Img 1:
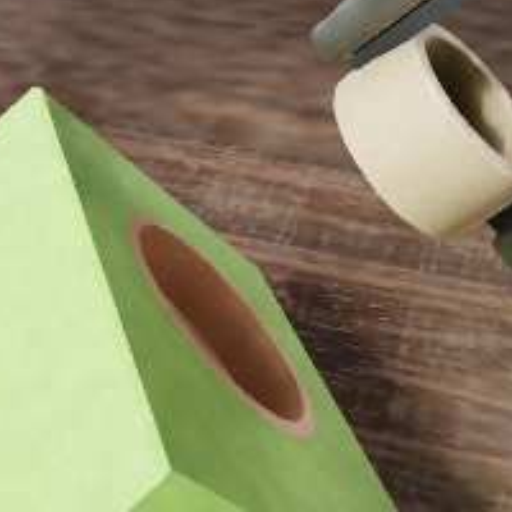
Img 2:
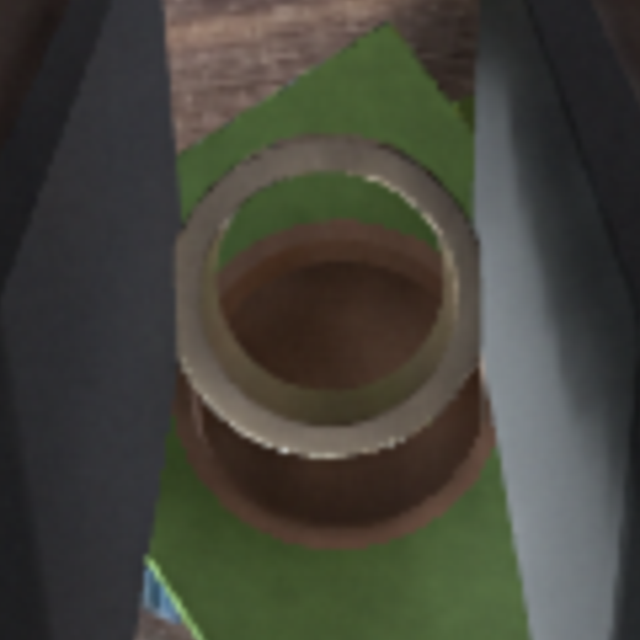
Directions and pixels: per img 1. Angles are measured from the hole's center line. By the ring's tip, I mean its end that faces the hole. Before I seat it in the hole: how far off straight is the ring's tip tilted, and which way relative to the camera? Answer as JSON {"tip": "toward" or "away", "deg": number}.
{"tip": "away", "deg": 23}
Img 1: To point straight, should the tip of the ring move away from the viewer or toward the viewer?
toward
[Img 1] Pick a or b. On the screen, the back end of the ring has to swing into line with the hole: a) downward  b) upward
b
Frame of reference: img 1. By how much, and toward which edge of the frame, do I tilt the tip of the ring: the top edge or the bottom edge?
5° toward the bottom edge
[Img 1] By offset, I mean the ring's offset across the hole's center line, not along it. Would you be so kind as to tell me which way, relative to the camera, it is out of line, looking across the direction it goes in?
Away from the camera
